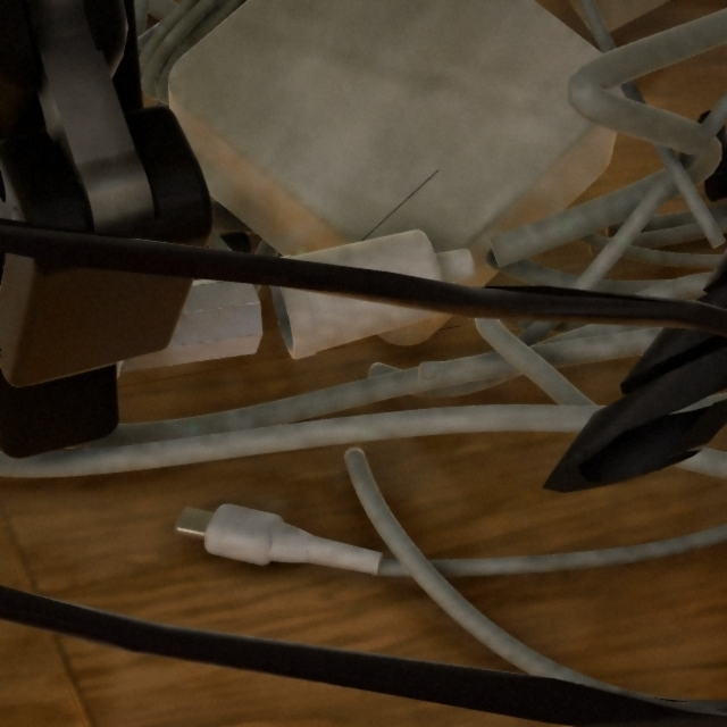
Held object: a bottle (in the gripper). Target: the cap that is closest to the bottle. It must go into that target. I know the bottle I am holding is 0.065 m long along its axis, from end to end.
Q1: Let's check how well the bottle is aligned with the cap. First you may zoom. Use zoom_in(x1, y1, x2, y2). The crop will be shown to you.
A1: zoom_in(170, 210, 370, 410)
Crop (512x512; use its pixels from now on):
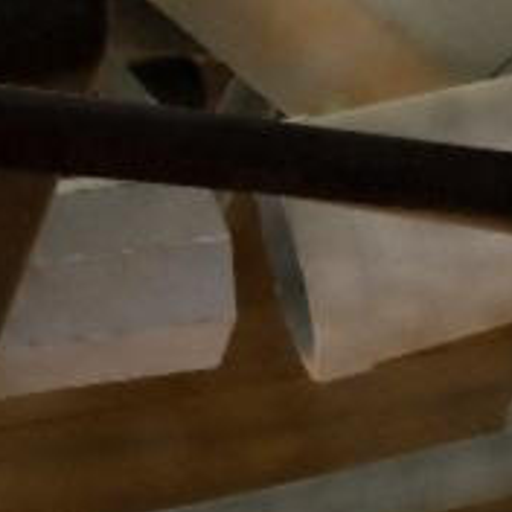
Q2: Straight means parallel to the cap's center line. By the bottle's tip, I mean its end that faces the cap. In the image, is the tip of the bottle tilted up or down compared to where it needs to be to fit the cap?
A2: down
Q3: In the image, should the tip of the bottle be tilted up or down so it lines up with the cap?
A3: up
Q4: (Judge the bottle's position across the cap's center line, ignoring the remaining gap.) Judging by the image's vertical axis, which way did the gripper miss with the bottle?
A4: Up
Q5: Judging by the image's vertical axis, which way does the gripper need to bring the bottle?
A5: Down
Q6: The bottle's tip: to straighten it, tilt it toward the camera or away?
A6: Toward, by 15.2°.
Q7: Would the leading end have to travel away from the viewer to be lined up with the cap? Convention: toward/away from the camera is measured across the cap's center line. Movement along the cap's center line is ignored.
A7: yes
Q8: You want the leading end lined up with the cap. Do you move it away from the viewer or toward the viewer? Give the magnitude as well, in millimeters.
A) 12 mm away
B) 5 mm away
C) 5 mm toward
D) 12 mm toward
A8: A
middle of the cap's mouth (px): (283, 255)
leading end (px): (196, 266)
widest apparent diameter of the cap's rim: 221 px
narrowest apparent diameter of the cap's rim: 28 px
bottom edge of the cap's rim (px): (311, 364)
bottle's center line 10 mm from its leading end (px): (66, 283)
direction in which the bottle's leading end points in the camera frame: [0.91, -0.13, 0.40]
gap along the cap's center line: 8 mm
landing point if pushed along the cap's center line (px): (301, 239)
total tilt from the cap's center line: 16.4°
